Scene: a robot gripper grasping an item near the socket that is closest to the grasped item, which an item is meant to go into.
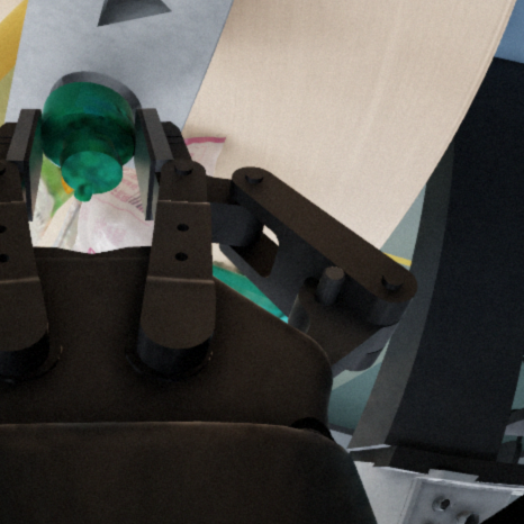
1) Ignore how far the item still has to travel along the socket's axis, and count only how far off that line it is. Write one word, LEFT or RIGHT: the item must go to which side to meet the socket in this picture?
RIGHT

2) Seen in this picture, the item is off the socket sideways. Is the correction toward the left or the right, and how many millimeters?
Toward the right, 1.8 mm

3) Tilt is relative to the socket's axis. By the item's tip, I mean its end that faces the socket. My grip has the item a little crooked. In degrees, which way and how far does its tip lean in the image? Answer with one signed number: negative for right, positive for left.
12°

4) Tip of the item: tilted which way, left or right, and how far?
12° to the left

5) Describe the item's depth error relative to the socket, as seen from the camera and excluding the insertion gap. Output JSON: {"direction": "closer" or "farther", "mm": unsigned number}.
{"direction": "closer", "mm": 4.8}

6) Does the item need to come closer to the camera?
No.

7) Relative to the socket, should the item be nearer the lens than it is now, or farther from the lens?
Farther

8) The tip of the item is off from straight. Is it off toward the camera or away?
away

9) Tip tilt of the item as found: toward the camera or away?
As found, the tip is tilted 5° away from the camera.

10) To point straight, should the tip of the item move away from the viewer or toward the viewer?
toward
